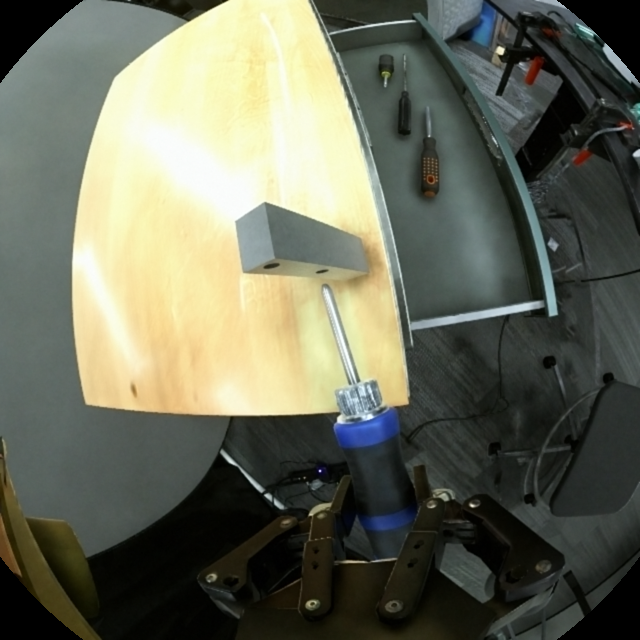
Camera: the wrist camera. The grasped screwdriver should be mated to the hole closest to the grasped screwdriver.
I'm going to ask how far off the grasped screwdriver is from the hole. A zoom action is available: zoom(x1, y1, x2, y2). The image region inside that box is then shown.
zoom(270, 240, 370, 340)
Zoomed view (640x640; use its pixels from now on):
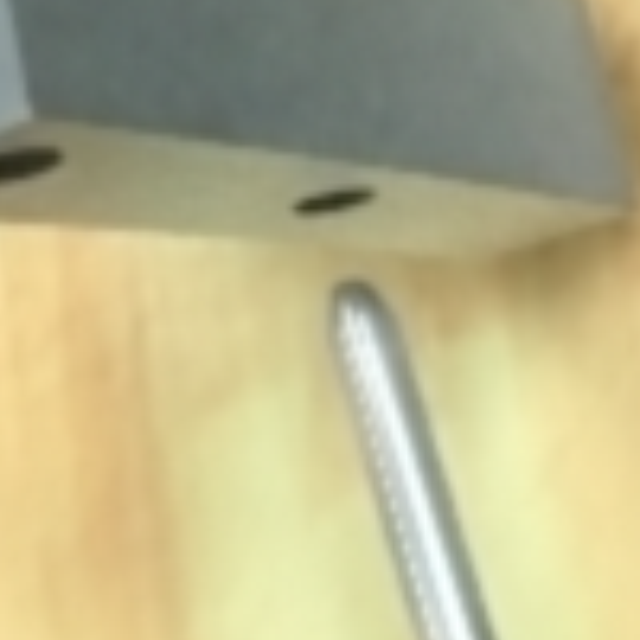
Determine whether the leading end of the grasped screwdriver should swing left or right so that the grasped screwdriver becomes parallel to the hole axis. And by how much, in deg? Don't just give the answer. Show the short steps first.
Leading end at [348, 285]
30 mm back along its center line: [446, 612]
If it were straight, that would be at [421, 619]
The difference has a component of 25.8 px right
At about 11.64 px/mm, that's 25.8 / 11.64 = 2.2 mm
Its rear end leans asin(2.2 / 30) = 4° that way, so its leading end points left
Answer: 4 degrees right
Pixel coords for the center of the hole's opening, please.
[334, 201]
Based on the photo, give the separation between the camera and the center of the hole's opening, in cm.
15.4 cm
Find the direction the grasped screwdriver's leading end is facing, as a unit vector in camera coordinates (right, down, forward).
[-0.27, -0.95, 0.16]
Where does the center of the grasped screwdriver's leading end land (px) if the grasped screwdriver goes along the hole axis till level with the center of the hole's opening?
[331, 208]
